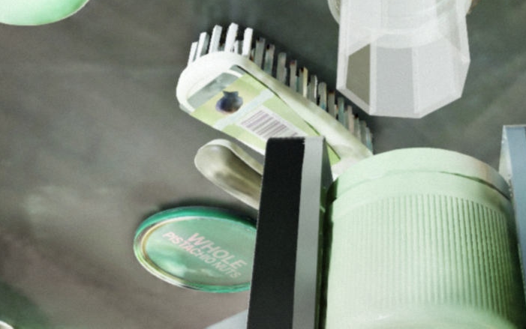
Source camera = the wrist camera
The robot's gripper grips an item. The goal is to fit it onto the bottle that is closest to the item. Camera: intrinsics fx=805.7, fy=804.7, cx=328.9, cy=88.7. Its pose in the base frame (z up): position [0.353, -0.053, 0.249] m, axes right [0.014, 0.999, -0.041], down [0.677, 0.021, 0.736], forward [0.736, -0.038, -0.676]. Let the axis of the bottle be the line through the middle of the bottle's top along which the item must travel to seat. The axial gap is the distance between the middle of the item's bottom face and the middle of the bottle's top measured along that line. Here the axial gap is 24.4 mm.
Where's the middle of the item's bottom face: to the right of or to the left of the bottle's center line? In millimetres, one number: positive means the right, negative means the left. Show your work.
Leading end at [418, 211], bottle at [401, 75]
Gap along the axis ≈ 24.4 mm
Pushed straight on, it lands at [412, 75]
Its miss has a component of 11.0 px to the right
Scale that way ≈ 6.68 px/mm
Offset = 11.0 / 6.68 = 1.6 mm
Final answer: +1.6

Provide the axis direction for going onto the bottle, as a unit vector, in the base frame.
[0.00, 0.00, -1.00]

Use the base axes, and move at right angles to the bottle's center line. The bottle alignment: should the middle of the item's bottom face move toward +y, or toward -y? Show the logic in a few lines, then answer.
Move to the right ≈ -1.6 mm, along [-0.08, 1.00, 0.00]
Move further from the camera ≈ -0.2 mm, along [1.00, 0.08, 0.00]
y: -1.6 × 1.0 + -0.2 × 0.08 = -1.6 mm
Final answer: -y

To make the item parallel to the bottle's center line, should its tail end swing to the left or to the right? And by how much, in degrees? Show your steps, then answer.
Leading end at [418, 211]
10 mm back along its center line: [421, 277]
If it were straight, that would be at [420, 280]
The difference has a component of 0.6 px to the right
At about 8.29 px/mm, that's 0.6 / 8.29 = 0.1 mm
Its tail end leans asin(0.1 / 10) = 1° that way, so its leading end points to the left
Final answer: 1 degree left

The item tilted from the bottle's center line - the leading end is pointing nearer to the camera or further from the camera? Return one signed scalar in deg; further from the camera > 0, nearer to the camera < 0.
+4

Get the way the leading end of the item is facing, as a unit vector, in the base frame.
[0.07, 0.00, -1.00]

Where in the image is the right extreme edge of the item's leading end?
[515, 209]

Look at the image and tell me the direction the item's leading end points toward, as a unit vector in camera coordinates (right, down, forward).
[0.04, -0.68, 0.73]

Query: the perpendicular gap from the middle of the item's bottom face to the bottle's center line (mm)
1.7
